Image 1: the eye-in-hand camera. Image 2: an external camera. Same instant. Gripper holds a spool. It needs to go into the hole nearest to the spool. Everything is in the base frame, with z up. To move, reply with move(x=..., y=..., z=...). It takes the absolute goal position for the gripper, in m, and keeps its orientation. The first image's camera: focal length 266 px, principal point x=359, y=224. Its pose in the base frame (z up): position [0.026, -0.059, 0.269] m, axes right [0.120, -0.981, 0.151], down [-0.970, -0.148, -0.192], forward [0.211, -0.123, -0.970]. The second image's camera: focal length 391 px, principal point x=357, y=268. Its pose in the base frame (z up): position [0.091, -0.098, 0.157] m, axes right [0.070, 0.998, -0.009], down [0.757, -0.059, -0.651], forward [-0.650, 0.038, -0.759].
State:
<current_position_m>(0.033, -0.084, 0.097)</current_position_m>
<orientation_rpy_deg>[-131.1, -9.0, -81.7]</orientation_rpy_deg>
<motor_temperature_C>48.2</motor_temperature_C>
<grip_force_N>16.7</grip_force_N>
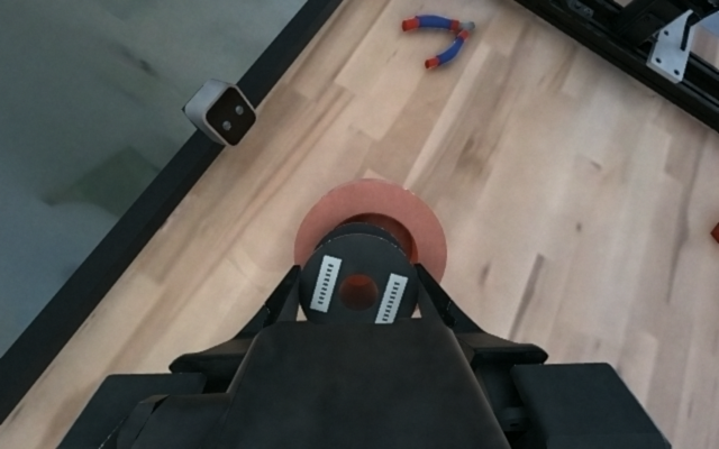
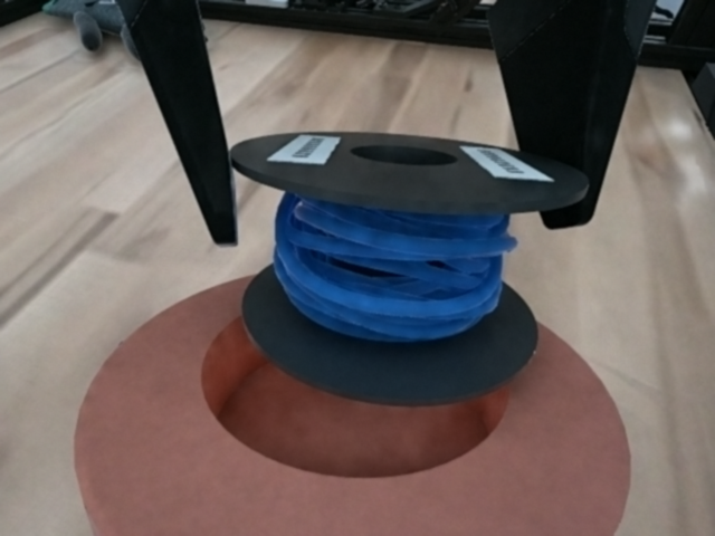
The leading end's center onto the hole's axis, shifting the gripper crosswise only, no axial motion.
move(x=0.038, y=-0.092, z=0.100)
